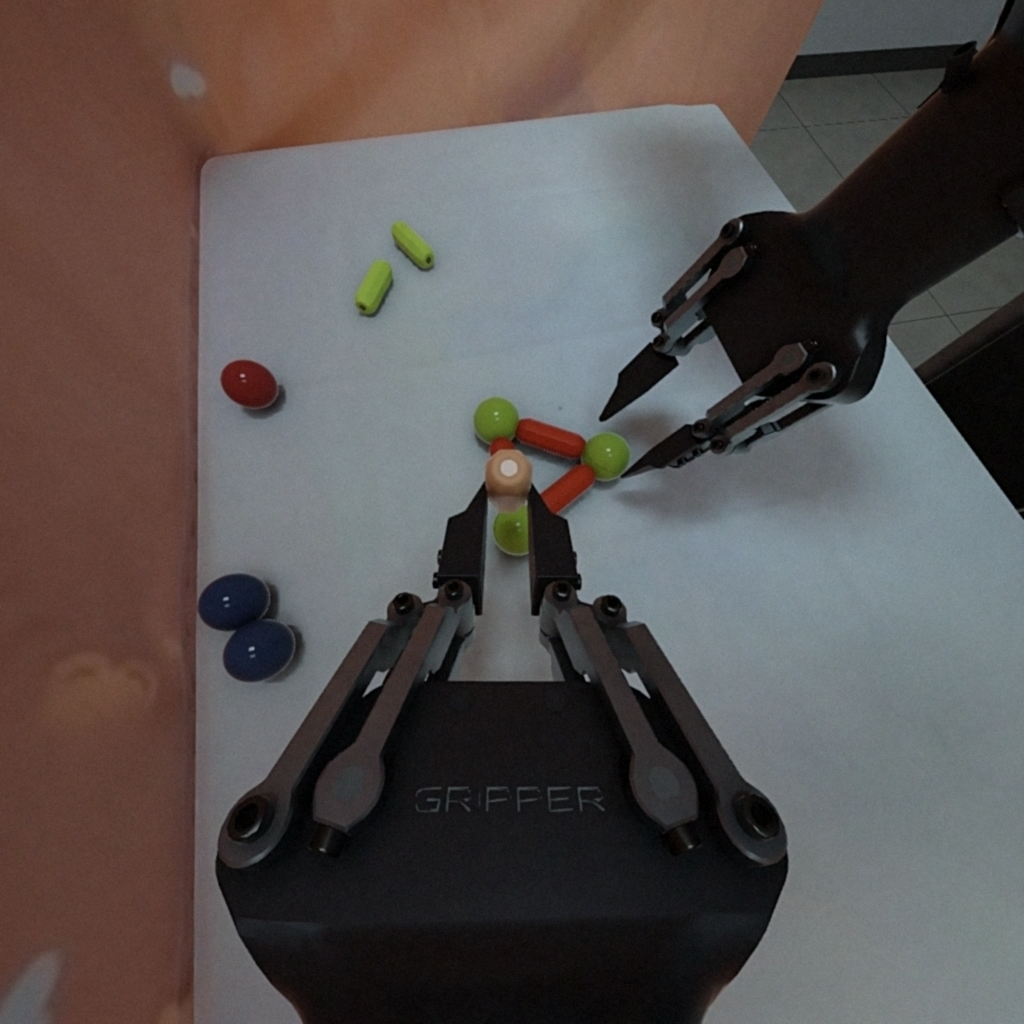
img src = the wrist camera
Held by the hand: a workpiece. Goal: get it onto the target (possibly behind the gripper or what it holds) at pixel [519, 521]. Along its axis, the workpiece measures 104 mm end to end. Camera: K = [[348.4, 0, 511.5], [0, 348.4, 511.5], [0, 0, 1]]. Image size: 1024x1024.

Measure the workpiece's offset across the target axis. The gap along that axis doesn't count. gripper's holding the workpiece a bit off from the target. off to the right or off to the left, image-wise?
to the left

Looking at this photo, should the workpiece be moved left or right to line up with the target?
It should be moved right.

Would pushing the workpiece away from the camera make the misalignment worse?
Yes

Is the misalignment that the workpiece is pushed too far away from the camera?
Yes

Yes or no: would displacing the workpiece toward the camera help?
Yes

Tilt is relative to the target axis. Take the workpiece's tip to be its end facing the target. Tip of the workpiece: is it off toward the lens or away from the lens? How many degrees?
Away from the lens, 9°

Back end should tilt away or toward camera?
away

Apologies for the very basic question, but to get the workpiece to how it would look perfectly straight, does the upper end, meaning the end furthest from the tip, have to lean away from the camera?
Yes
